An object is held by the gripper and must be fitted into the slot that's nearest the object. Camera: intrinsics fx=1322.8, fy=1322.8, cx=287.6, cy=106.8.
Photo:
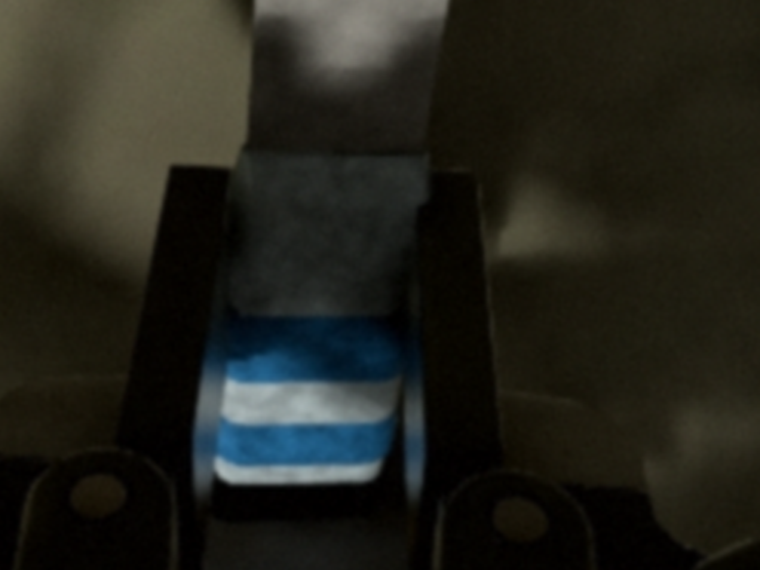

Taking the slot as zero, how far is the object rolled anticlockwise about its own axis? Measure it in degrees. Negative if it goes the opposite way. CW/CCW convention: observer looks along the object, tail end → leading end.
5
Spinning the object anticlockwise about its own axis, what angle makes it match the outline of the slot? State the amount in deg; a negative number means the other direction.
-5
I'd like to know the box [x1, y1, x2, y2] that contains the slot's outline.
[205, 459, 389, 522]
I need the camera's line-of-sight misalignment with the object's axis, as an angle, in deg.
36
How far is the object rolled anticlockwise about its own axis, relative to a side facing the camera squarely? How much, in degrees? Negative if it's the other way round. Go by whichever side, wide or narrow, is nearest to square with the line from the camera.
10
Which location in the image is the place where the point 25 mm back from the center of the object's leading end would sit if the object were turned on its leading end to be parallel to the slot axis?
[275, 333]
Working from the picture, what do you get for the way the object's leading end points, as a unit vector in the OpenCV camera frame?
[-0.07, 0.78, 0.62]
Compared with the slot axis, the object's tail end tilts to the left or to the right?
Right
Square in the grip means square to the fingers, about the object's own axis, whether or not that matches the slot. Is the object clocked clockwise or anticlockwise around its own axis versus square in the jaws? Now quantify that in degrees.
7 degrees anticlockwise
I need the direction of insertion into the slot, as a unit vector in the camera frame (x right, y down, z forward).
[0.10, 0.79, 0.60]
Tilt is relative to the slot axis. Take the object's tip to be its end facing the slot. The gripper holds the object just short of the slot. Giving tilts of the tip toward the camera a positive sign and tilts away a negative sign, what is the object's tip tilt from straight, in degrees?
-3°
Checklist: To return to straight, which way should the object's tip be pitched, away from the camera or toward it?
The tip should be pitched 3° toward the camera.
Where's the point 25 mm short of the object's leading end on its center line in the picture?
[313, 336]
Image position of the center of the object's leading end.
[297, 471]
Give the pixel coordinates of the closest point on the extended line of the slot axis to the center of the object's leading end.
[293, 468]
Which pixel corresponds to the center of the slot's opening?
[296, 490]
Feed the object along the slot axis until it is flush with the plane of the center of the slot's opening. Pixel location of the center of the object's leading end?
[300, 492]
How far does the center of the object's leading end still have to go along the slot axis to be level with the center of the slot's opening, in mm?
4.4 mm
